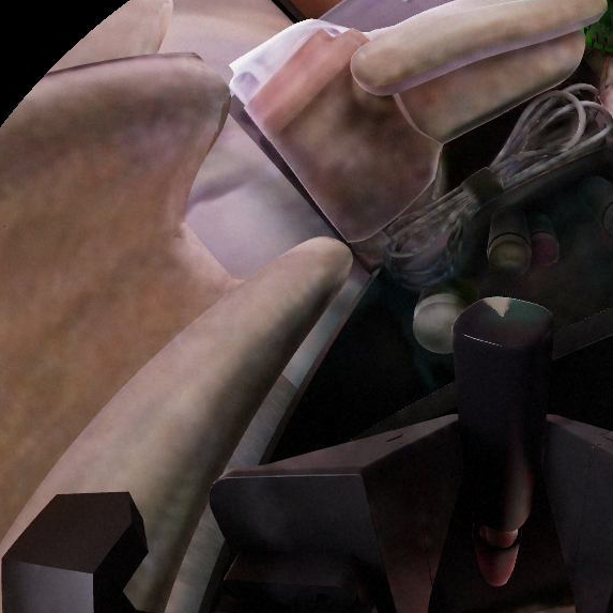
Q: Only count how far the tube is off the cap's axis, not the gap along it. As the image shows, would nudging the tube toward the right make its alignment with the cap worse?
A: Yes
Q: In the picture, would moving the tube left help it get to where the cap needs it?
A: Yes
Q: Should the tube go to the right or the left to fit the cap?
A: It should go to the left.
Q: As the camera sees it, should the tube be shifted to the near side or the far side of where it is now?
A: the far side
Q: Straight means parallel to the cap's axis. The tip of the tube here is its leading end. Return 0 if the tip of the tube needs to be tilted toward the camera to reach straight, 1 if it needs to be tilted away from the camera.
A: 0
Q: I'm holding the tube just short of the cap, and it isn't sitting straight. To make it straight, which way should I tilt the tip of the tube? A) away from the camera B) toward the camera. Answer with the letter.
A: B
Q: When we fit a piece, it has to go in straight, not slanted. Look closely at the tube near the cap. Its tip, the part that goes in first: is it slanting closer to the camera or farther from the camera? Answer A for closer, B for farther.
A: B
